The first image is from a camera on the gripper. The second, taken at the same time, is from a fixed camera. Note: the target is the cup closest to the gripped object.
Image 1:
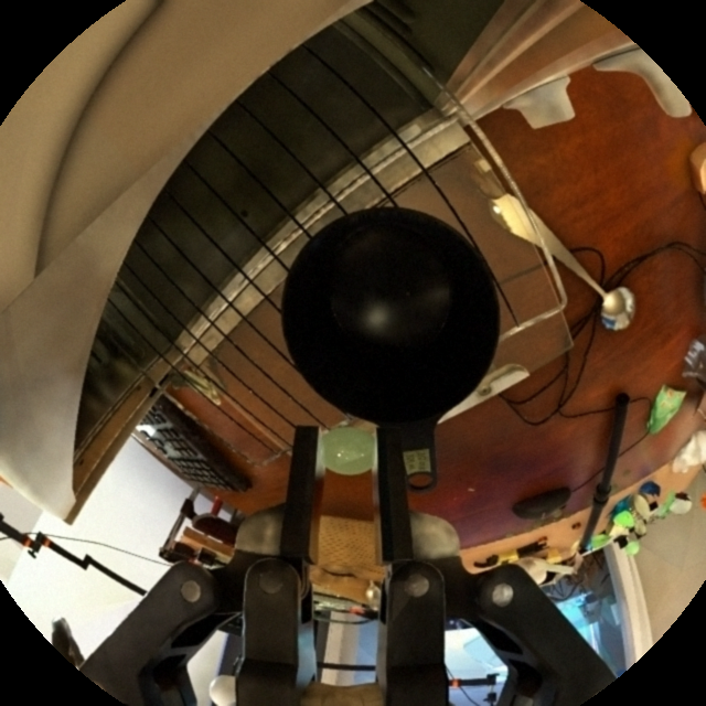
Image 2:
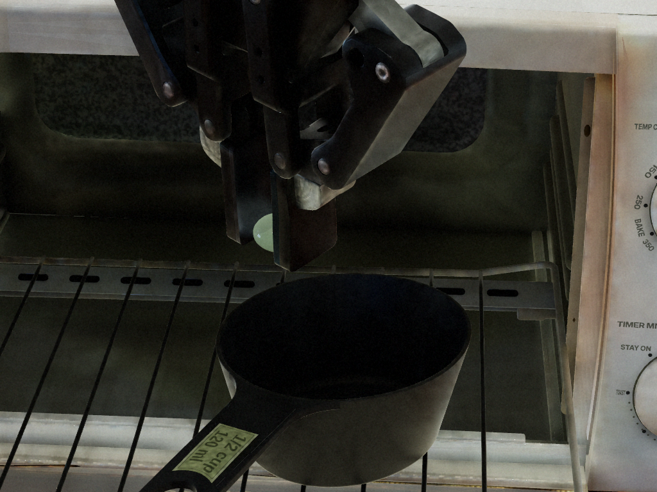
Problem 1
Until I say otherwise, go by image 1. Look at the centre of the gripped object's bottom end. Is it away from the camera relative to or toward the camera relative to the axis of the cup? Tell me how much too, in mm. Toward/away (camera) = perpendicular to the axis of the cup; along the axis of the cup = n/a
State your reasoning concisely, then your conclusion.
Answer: Image 1: leading end at [348, 442], cup at [392, 337]
Image 2: leading end at [281, 243], cup at [344, 333]
Let g be the gap along the axis, d the offset away from image 1's camera, and s the offset to the right in image 1
s ≈ -12.2 mm
In image 1 it looks 31.7 mm out along the axis: 0.51 g + 0.85 d + 0.1 s = 31.7
In image 2 it looks 28.8 mm out along the axis: 0.88 g - 0.35 d - 0.33 s = 28.8
Solving: g = 35.2 mm, d = 17.6 mm
Answer: away, 17.6 mm
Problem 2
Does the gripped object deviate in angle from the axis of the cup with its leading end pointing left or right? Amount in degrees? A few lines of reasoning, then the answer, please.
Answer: Leading end at [348, 442]
10 mm back along its center line: [348, 468]
If it were straight, that would be at [345, 468]
The difference has a component of 3.0 px right
At about 3.49 px/mm, that's 3.0 / 3.49 = 0.9 mm
Its rear end leans asin(0.9 / 10) = 5° that way, so its leading end points left
Answer: left, 5°
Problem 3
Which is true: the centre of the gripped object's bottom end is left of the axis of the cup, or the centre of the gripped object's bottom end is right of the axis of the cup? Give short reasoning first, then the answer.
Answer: Leading end at [348, 442], cup at [392, 337]
Gap along the axis ≈ 35.2 mm
Pushed straight in, it lands at [358, 373]
Its miss has a component of 31.8 px left
Scale that way ≈ 2.61 px/mm
Offset = 31.8 / 2.61 = 12.2 mm
Answer: left
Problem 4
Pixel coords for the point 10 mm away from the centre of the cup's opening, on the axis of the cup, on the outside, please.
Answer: [393, 353]
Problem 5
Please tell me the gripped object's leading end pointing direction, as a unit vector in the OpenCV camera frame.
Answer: [0.01, -0.54, 0.84]
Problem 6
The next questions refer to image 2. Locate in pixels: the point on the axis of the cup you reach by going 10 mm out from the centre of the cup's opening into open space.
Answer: [345, 306]
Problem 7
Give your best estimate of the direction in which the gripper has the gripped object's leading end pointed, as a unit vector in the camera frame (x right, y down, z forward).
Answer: [-0.08, 0.88, 0.47]
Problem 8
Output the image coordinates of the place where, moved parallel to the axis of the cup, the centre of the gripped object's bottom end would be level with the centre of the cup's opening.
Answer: [281, 339]
